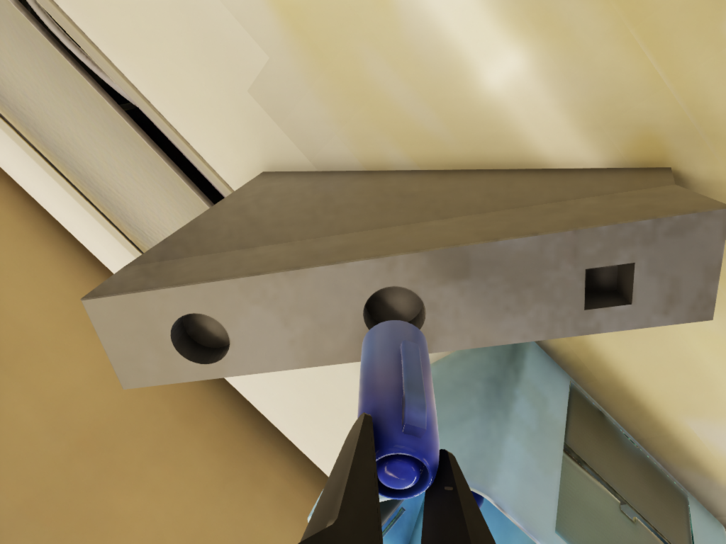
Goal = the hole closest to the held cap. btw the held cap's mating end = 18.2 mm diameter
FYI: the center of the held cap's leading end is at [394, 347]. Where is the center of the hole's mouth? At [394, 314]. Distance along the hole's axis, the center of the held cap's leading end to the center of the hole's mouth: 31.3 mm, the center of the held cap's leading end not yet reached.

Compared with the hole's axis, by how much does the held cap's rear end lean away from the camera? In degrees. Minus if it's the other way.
0
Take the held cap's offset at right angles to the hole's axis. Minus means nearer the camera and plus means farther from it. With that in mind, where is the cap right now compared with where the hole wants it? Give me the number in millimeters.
-7 mm
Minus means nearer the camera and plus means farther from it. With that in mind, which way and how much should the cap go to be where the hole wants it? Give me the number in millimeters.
+7 mm
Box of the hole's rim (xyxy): [363, 286, 425, 341]
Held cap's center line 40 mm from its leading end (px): [398, 460]
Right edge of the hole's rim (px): [425, 313]
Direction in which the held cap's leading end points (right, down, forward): [0.04, -0.41, 0.91]
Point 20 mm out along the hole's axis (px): [395, 346]
